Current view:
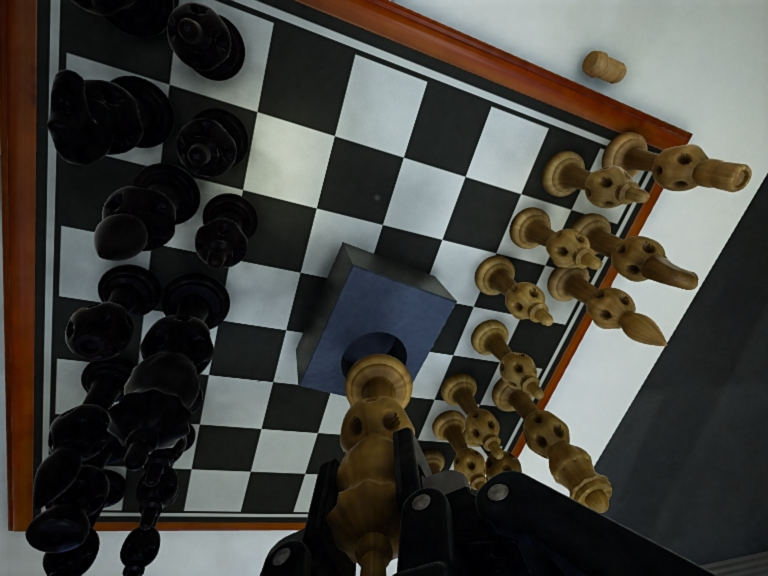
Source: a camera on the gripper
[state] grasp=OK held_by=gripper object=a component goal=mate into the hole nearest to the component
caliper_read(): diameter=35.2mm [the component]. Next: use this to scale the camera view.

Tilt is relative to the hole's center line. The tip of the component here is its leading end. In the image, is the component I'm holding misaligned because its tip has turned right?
Yes

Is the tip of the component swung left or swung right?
It's swung right.

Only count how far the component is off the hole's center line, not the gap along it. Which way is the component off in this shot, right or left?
It's off to the left.

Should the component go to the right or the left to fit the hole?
It should go to the right.

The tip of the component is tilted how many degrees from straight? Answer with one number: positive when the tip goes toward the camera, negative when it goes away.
-17°
